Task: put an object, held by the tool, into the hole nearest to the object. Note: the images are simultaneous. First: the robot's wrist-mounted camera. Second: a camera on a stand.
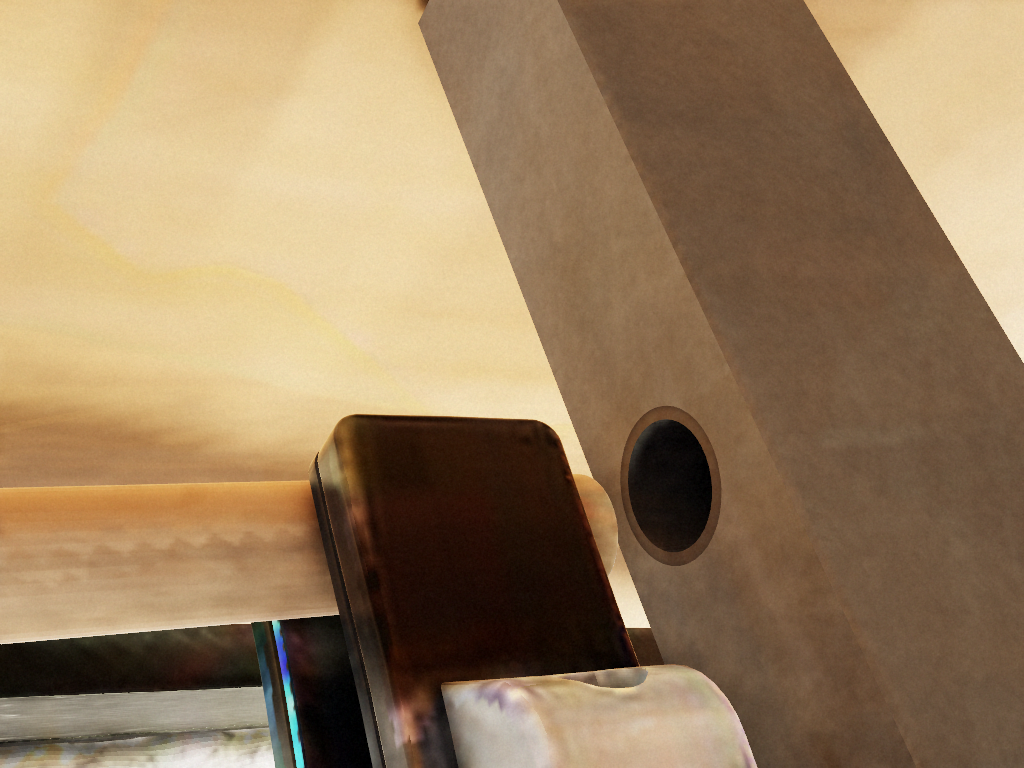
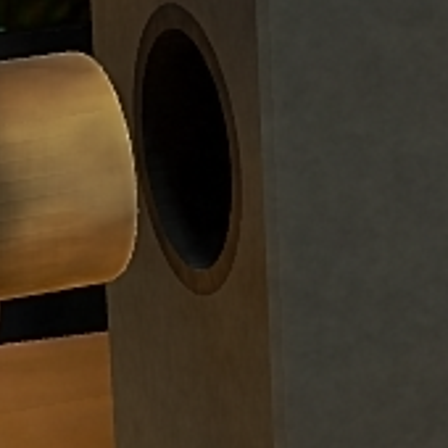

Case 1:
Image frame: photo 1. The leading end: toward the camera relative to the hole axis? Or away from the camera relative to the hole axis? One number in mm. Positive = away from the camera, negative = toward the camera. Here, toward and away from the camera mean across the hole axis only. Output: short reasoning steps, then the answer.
Photo 1: leading end at (586, 532), hole at (668, 485)
Photo 2: leading end at (103, 164), hole at (184, 149)
Let g be the gap along the axis, d the offset away from photo 1's camera, and s the offset downward in photo 1
s ≈ 3.9 mm
In photo 1 it looks 8.3 mm out along the axis: 0.78 g + 0.62 d - 0.01 s = 8.3
In photo 2 it looks 4.1 mm out along the axis: 0.94 g - 0.27 d - 0.23 s = 4.1
Solving: g = 6.7 mm, d = 5.0 mm
So: +5.0
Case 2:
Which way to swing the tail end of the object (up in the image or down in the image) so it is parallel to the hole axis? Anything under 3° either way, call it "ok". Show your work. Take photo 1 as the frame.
Leading end at (586, 532)
50 mm back along its center line: (52, 560)
If it were straight, that would be at (52, 582)
The difference has a component of 22.3 px up in the image
At about 13.14 px/mm, that's 22.3 / 13.14 = 1.7 mm
Its tail end leans asin(1.7 / 50) = 2° that way, so its leading end points down in the image
So: ok
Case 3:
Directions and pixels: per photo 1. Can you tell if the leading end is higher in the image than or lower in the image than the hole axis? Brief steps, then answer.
Leading end at (586, 532), hole at (668, 485)
Gap along the axis ≈ 6.8 mm
Pushed straight in, it lands at (641, 527)
Its miss has a component of 39.9 px down in the image
Scale that way ≈ 10.11 px/mm
Offset = 39.9 / 10.11 = 3.9 mm
So: Lower
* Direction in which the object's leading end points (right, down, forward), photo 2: [0.92, -0.14, 0.36]
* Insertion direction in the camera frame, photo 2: [0.92, -0.12, 0.38]
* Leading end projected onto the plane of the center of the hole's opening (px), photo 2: (228, 147)
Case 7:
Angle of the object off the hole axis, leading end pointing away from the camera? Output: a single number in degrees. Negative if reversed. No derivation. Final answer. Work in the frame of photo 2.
-2
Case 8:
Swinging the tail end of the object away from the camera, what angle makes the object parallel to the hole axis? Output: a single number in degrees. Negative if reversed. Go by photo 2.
-2
